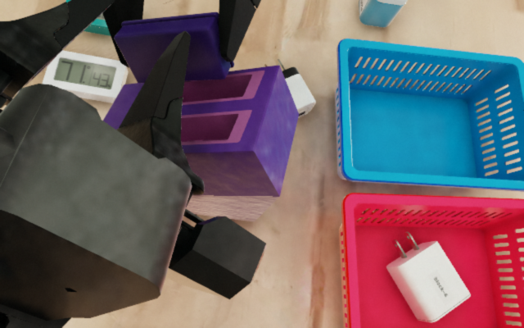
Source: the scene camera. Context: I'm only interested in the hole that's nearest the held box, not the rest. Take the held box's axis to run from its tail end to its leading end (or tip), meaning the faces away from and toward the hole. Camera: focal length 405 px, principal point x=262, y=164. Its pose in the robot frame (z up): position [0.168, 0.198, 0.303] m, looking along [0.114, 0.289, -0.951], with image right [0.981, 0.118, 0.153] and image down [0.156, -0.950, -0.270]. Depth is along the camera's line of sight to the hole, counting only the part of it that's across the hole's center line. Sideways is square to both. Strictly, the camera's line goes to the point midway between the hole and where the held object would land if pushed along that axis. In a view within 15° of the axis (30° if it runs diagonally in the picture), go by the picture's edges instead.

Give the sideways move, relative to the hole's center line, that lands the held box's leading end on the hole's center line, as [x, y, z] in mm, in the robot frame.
[5.4, -1.5, 3.9]

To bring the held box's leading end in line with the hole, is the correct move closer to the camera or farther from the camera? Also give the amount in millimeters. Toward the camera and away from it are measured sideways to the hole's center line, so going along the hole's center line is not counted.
closer, 5 mm

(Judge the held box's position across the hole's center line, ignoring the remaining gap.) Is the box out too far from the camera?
Yes

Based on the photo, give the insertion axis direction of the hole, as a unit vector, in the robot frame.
[0.51, -0.31, -0.81]

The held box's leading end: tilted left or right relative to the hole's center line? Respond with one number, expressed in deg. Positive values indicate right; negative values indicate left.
-8

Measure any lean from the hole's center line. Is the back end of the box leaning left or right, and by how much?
Right, 8°

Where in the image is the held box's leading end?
x=185, y=75

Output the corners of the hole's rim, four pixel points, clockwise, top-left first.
x=165, y=84, x=252, y=74, x=244, y=96, x=155, y=105

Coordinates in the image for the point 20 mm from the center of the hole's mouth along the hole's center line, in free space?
x=186, y=63

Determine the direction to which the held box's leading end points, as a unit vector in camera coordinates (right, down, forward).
[0.21, 0.67, 0.71]

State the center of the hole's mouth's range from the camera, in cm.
24.3 cm

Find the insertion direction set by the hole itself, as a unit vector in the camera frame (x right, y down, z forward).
[0.34, 0.59, 0.73]

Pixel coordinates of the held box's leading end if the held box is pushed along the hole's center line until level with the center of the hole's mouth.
x=193, y=89

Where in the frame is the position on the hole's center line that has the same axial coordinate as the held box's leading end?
x=193, y=76
